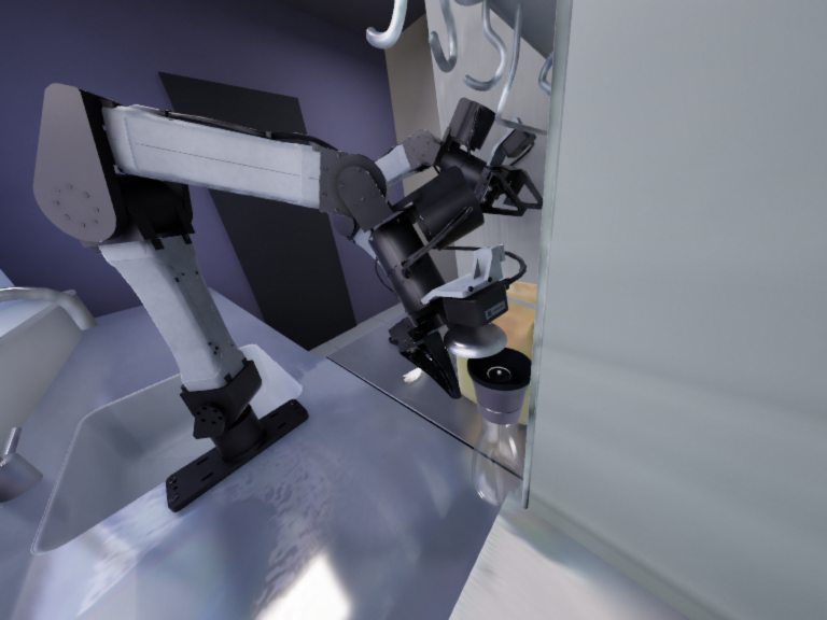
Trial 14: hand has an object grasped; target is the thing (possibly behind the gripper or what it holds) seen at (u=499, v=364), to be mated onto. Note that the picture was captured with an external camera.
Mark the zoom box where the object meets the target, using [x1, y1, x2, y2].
[400, 290, 600, 490]
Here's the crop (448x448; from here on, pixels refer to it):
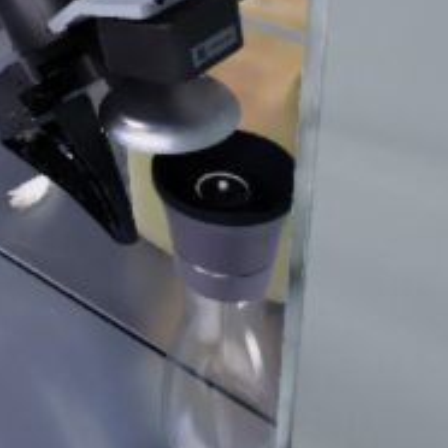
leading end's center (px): (167, 111)
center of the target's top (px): (223, 166)
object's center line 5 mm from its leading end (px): (166, 102)
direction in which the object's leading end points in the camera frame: [0.16, 0.90, 0.41]
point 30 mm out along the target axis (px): (223, 107)
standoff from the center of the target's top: 18 mm
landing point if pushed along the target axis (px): (168, 143)
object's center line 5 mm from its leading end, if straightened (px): (166, 102)

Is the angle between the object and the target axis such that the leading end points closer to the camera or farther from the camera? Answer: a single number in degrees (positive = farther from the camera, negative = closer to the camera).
1

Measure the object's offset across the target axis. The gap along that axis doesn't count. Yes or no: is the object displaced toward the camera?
No

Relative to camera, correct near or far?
Near

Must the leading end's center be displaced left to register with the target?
no

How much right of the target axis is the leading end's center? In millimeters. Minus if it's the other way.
-23
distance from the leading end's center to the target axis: 28 mm
